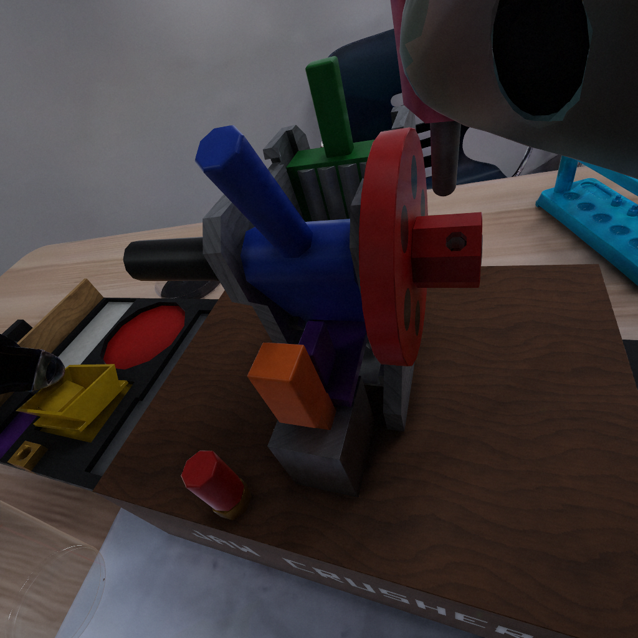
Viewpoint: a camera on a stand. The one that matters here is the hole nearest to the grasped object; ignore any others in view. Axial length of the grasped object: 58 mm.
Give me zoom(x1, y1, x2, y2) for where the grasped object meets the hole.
zoom(360, 90, 570, 300)
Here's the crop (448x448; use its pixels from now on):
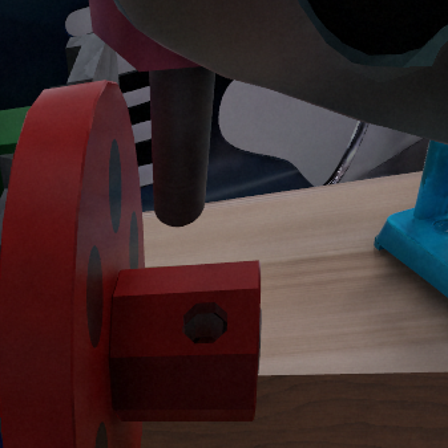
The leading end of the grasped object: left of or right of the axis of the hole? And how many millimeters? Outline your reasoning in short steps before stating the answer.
Leading end at [178, 214], hole at [204, 323]
Gap along the axis ≈ 29.3 mm
Pushed straight in, it lands at [191, 304]
Its miss has a component of 10.9 px left
Scale that way ≈ 7.69 px/mm
Offset = 10.9 / 7.69 = 1.4 mm
Answer: left, 1.4 mm
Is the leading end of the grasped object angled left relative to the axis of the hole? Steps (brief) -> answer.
Leading end at [178, 214]
20 mm back along its center line: [181, 91]
If it were straight, that would be at [164, 109]
The difference has a component of 19.7 px right
At about 13.16 px/mm, that's 19.7 / 13.16 = 1.5 mm
Its rear end leans asin(1.5 / 20) = 4° that way, so its leading end points left
Answer: yes
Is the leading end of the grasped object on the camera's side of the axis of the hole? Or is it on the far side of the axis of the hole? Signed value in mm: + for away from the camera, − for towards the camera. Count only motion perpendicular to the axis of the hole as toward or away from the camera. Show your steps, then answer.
Leading end at [178, 214], hole at [204, 323]
Gap along the axis ≈ 29.3 mm
Pushed straight in, it lands at [191, 304]
Its miss has a component of 20.5 px away from the camera
Scale that way ≈ 6.87 px/mm
Offset = 20.5 / 6.87 = 3.0 mm
Answer: 3.0
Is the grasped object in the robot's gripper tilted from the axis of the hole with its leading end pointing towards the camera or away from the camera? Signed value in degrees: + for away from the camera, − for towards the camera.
-3
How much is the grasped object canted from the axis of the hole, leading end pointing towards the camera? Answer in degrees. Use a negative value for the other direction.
3
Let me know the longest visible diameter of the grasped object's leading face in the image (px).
46 px
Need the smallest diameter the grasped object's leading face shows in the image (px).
38 px
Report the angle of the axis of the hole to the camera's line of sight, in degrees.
18°
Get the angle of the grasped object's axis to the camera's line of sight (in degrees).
29°
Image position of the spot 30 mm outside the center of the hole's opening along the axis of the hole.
[196, 234]
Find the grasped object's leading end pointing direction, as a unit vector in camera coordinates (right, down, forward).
[0.31, 0.18, 0.94]
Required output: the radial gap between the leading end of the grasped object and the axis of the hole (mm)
3.3 mm
